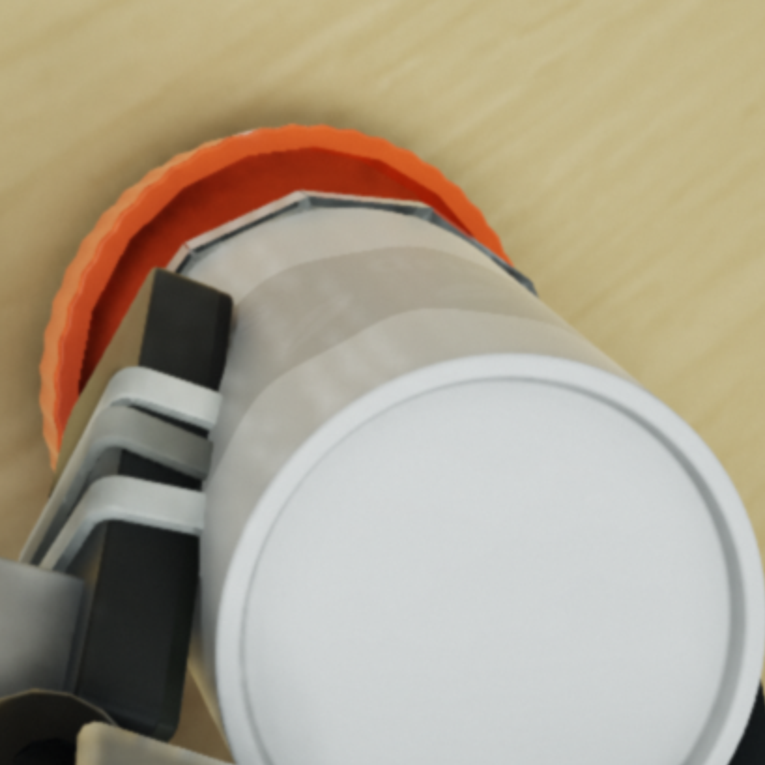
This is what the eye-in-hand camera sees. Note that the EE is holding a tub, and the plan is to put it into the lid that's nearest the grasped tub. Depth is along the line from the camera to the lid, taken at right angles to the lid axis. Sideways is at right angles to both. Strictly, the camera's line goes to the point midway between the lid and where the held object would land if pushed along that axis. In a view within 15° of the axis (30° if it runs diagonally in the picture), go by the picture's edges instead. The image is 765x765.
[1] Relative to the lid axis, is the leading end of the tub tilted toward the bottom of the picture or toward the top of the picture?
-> up
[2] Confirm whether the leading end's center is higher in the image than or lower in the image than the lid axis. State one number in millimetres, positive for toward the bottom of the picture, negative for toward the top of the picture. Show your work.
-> Leading end at (333,427), lid at (309,384)
Gap along the axis ≈ 7.1 mm
Pushed straight in, it lands at (304,416)
Its miss has a component of 31.2 px toward the bottom of the picture
Scale that way ≈ 10.28 px/mm
Offset = 31.2 / 10.28 = 3.0 mm
Final answer: 3.0
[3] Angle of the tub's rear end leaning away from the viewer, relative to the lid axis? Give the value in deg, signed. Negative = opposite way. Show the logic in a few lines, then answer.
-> Leading end at (333,427)
30 mm back along its center line: (418,534)
If it were straight, that would be at (488,489)
The difference has a component of 48.6 px toward the viewer
At about 11.67 px/mm, that's 48.6 / 11.67 = 4.2 mm
Its rear end leans asin(4.2 / 30) = 8° that way, so its leading end points away from the viewer
Final answer: -8
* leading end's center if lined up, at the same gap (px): (337,394)
